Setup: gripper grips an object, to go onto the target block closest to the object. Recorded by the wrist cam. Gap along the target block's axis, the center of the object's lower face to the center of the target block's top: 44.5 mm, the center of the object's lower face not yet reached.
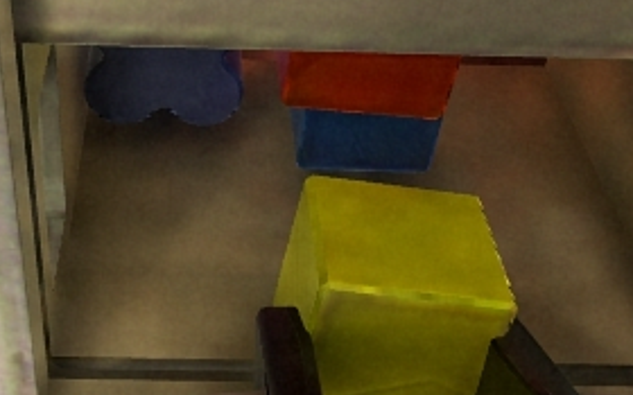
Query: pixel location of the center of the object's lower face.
[371, 251]
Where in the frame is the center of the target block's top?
[374, 116]
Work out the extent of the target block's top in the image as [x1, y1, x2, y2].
[296, 50, 459, 176]
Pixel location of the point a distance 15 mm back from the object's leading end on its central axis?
[383, 309]
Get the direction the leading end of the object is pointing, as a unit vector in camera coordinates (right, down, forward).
[0.00, -0.66, 0.75]
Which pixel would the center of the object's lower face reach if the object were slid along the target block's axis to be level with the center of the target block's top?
[344, 112]
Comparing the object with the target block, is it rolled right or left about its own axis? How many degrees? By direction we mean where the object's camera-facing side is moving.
5.7° right
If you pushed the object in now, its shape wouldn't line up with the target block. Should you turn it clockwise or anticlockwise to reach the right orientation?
Turn it anticlockwise.
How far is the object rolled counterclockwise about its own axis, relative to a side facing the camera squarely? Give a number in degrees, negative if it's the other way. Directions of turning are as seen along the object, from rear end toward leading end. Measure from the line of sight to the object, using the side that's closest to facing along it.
-23.4
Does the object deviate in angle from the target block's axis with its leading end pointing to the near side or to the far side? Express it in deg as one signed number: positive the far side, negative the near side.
0.5
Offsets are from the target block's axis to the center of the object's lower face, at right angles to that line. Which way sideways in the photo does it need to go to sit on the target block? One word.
right
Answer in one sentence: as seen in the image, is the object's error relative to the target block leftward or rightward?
Its error is leftward.
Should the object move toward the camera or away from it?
away
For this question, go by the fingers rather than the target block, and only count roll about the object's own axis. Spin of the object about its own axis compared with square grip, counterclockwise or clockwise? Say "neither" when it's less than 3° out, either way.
clockwise
